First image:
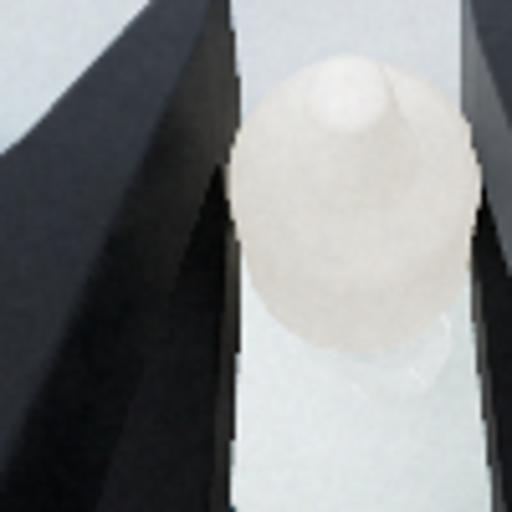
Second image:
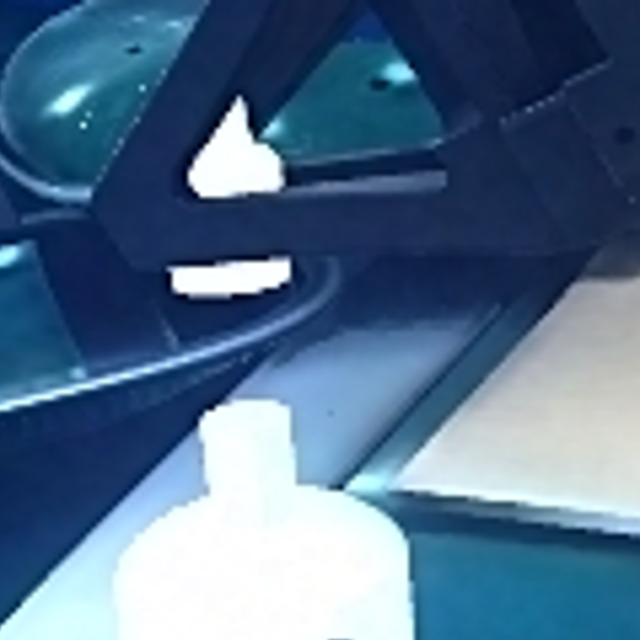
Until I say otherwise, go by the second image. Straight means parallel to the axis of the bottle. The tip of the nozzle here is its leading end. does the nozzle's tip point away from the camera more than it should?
no
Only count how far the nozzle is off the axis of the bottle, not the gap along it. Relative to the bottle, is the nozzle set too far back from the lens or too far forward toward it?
Too far back from the lens, 2.3 mm.
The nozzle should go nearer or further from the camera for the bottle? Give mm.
Nearer, 2.3 mm.
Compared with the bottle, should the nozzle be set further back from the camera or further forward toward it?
Further forward
